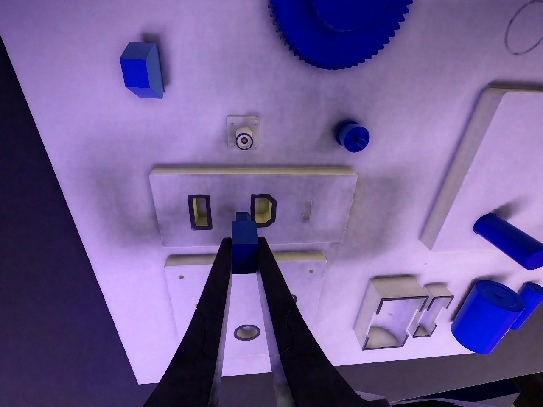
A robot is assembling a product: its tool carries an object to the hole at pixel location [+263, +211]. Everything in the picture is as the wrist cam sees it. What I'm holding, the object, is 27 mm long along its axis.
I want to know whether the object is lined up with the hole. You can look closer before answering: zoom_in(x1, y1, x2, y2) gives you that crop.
zoom_in(170, 170, 280, 280)
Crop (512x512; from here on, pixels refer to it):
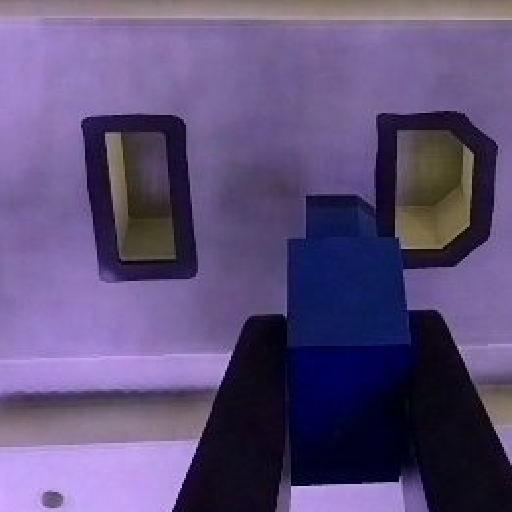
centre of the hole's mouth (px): (434, 193)
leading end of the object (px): (339, 248)
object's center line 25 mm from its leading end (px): (345, 406)
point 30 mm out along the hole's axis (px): (458, 339)
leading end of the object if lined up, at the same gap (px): (442, 244)
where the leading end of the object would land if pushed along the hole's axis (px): (337, 197)
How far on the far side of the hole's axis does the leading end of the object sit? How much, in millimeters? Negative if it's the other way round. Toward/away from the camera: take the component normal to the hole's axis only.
-0.9
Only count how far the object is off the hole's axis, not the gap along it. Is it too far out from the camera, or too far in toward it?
Too far in toward the camera, 0.9 mm.
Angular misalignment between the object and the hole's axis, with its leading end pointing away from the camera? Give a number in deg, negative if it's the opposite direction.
-6
